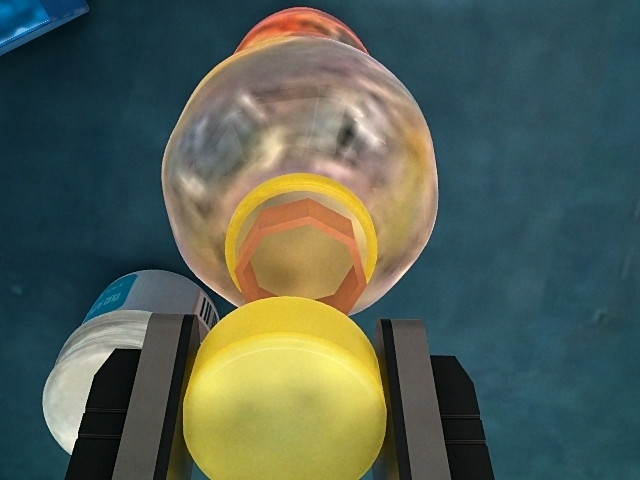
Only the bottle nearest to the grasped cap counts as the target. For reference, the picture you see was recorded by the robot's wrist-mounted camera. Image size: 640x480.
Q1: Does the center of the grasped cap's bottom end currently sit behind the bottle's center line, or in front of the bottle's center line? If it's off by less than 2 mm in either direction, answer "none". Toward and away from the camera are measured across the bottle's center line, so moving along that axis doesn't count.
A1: behind
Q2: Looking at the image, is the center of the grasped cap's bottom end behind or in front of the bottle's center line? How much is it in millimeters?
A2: behind, 7.8 mm
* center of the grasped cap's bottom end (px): (287, 375)
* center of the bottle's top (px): (301, 278)
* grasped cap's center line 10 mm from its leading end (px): (285, 413)
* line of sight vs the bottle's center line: 26°
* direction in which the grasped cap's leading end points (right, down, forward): [-0.01, -0.37, 0.93]
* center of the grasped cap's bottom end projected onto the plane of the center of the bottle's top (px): (289, 316)
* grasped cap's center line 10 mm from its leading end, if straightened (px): (285, 414)
